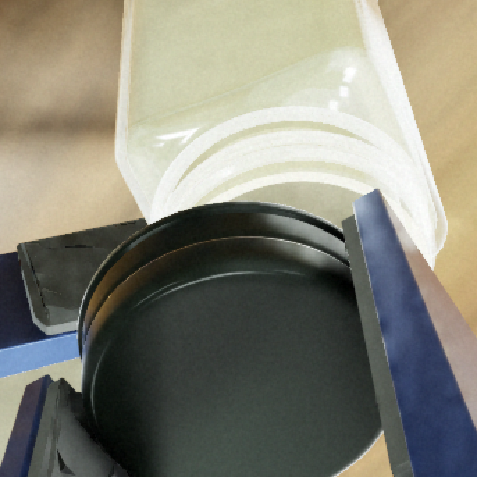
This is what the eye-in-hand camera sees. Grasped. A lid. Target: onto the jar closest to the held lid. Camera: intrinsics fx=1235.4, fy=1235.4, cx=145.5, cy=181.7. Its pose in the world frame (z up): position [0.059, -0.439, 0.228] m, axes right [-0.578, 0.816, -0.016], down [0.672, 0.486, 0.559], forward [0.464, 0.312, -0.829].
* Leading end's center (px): (234, 329)
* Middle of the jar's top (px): (296, 283)
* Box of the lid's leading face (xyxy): [77, 198, 390, 444]
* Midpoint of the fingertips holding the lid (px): (249, 370)
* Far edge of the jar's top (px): (304, 383)
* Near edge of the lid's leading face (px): (218, 199)
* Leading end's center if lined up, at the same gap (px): (297, 296)
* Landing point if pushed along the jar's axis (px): (233, 316)
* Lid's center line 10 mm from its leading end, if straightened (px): (237, 382)
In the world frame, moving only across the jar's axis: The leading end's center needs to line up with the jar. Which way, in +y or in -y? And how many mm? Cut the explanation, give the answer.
+y, 3 mm
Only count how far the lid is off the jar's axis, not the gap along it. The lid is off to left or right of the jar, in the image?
Left
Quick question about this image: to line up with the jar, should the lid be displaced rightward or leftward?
It should be displaced rightward.
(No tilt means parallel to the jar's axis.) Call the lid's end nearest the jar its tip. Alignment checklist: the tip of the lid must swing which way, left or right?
right
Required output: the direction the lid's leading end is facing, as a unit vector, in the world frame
[0.05, -0.01, -1.00]
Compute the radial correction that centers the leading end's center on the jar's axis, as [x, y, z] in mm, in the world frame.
[-9.3, 3.2, 0.0]
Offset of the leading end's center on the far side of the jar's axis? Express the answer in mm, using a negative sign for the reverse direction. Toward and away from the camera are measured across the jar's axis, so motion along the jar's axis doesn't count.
5
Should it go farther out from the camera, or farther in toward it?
Farther in toward the camera, 5 mm.
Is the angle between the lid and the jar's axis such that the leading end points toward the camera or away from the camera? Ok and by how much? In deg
Away, 1°
